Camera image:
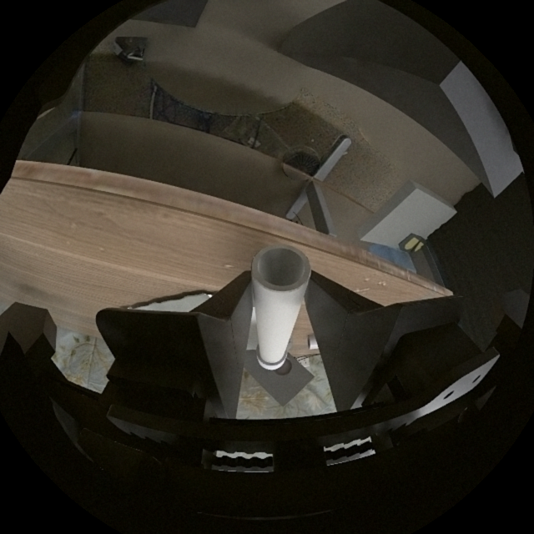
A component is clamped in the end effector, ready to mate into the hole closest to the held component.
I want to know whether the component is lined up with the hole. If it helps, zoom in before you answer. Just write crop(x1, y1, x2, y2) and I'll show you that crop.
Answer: crop(230, 320, 330, 420)
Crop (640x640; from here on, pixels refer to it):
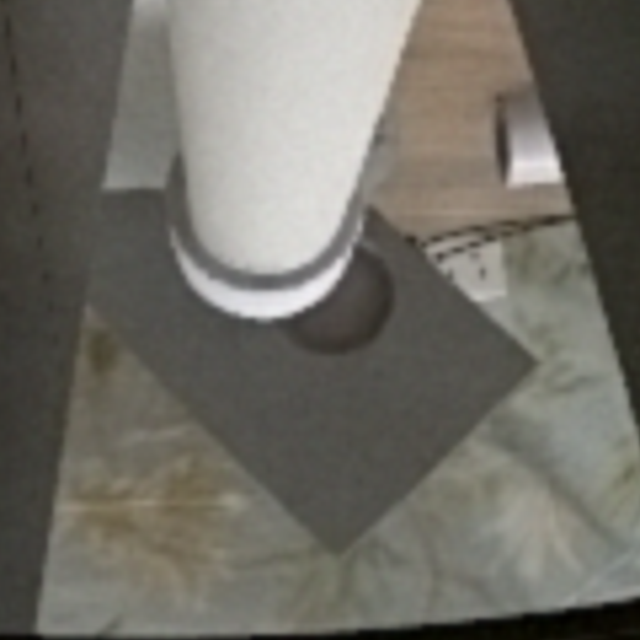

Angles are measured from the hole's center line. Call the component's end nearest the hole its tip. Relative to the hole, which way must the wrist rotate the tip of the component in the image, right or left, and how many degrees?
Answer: Right, 6 degrees

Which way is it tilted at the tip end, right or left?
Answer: left

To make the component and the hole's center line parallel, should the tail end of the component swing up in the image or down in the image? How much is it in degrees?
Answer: 5 degrees down

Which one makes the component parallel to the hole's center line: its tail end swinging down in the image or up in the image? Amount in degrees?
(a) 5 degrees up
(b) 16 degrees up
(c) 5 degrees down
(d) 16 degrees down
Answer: c

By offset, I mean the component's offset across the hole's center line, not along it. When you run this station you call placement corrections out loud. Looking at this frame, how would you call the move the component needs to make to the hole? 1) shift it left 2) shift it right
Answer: 2

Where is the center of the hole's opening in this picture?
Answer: [331, 294]

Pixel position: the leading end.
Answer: [263, 231]

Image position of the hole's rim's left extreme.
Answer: [269, 295]

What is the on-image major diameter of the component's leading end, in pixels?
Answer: 179

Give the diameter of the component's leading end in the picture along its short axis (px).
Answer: 170

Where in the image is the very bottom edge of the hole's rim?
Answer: [332, 355]

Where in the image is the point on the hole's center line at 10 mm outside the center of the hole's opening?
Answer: [330, 291]

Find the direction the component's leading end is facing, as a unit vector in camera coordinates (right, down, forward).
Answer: [0.00, 0.59, 0.80]

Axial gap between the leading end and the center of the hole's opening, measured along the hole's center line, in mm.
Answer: Unclear from nearly end-on: about 99 to 138 mm. A look from the side would settle it.

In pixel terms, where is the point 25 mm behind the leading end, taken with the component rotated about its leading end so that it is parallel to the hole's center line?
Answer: [250, 215]

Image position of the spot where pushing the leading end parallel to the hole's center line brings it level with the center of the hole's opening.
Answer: [299, 281]

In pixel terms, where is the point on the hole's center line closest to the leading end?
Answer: [310, 250]
